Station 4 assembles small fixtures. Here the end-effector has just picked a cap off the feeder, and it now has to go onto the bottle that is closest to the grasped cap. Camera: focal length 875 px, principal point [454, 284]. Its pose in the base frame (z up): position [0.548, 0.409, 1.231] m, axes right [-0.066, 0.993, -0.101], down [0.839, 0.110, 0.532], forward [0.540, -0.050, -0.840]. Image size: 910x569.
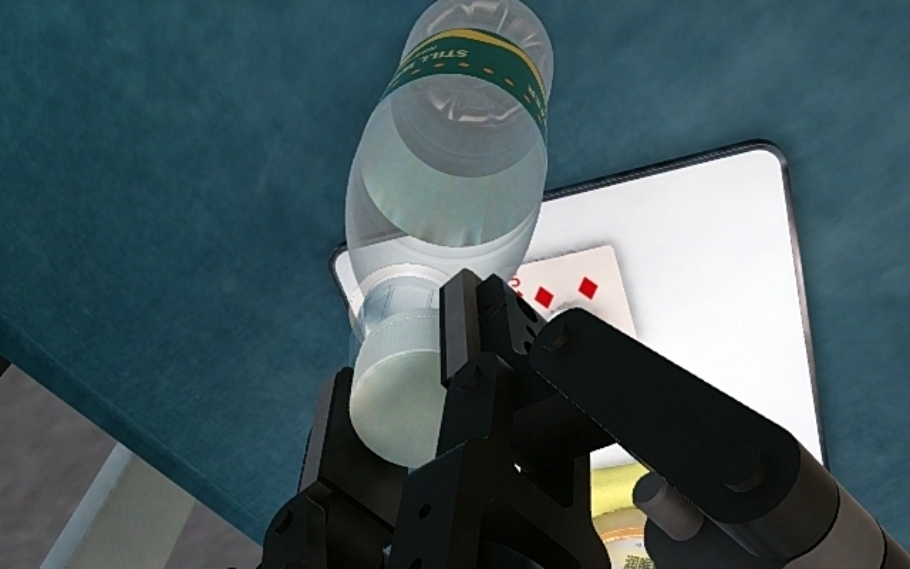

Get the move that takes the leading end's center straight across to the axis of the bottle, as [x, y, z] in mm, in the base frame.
[3.1, -6.4, 0.0]

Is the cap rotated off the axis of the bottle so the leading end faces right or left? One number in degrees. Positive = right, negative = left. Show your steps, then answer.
Leading end at [427, 365]
10 mm back along its center line: [426, 393]
If it were straight, that would be at [421, 394]
The difference has a component of 4.7 px right
At about 4.75 px/mm, that's 4.7 / 4.75 = 1.0 mm
Its tail end leans asin(1.0 / 10) = 6° that way, so its leading end points left
Answer: -6

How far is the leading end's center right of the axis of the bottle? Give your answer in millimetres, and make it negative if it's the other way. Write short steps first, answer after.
Leading end at [427, 365], bottle at [401, 361]
Gap along the axis ≈ 4.3 mm
Pushed straight on, it lands at [429, 354]
Its miss has a component of 26.0 px right
Scale that way ≈ 4.44 px/mm
Offset = 26.0 / 4.44 = 5.9 mm
Answer: +5.9

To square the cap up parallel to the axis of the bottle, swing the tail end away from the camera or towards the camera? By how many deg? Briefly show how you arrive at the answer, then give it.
If it were straight, the cap would be seen about 38° from end-on
It's seen about 36° from end-on
Its tail end leans 38 - 36 = 2° towards the camera, so its leading end points away from the camera
Answer: Away, 2°

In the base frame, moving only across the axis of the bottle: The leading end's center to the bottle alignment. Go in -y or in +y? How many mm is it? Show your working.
Move right ≈ -5.9 mm, along [0.14, 0.99, 0.00]
Move away from the camera ≈ 4.0 mm, along [0.99, -0.14, 0.00]
y: -5.9 × 0.99 + 4.0 × -0.14 = -6.4 mm
Answer: -y, 6.4 mm

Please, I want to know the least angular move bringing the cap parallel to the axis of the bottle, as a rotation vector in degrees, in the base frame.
[6, 2, 0]

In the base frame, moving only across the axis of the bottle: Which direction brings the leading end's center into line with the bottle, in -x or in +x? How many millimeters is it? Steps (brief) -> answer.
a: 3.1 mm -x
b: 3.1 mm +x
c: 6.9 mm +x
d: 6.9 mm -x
Move right ≈ -5.9 mm, along [0.14, 0.99, 0.00]
Move away from the camera ≈ 4.0 mm, along [0.99, -0.14, 0.00]
x: -5.9 × 0.14 + 4.0 × 0.99 = 3.1 mm
Answer: b

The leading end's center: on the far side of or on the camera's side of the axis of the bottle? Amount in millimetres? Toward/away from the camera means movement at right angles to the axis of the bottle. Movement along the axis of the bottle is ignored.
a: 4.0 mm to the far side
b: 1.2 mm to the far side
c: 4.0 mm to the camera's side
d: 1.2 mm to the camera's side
c
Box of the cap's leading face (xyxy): [358, 307, 496, 419]
